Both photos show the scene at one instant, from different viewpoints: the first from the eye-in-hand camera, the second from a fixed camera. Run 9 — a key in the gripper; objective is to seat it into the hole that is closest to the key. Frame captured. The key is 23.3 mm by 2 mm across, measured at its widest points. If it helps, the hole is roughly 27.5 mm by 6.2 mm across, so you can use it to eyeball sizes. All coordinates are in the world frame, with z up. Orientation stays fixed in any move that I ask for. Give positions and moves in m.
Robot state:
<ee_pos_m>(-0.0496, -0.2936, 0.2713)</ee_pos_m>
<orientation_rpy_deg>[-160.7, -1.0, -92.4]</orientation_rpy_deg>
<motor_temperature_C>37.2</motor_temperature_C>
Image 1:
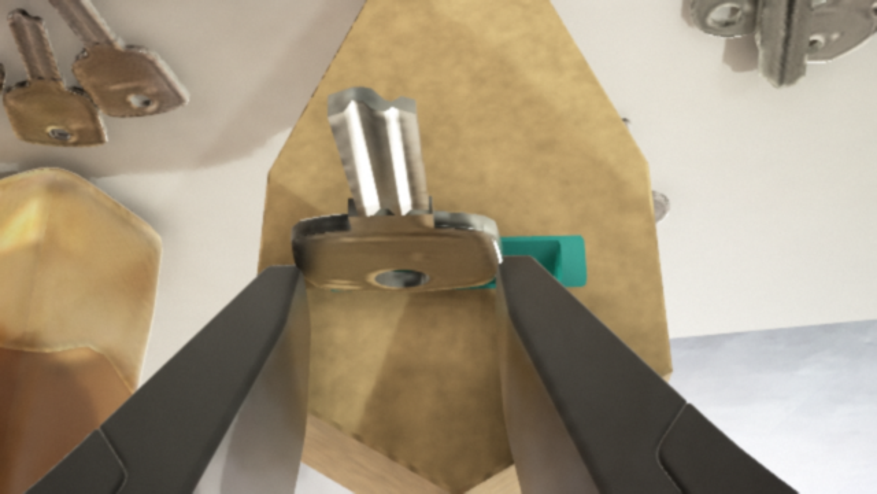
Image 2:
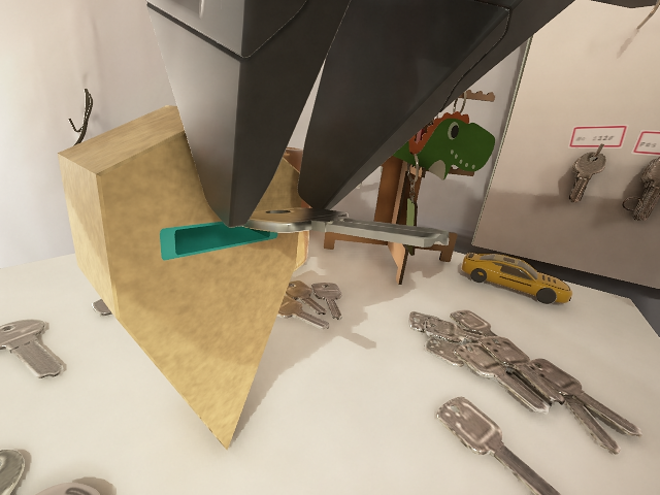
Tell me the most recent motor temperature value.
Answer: 37.2 C

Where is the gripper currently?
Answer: (-0.0496, -0.2936, 0.2713)
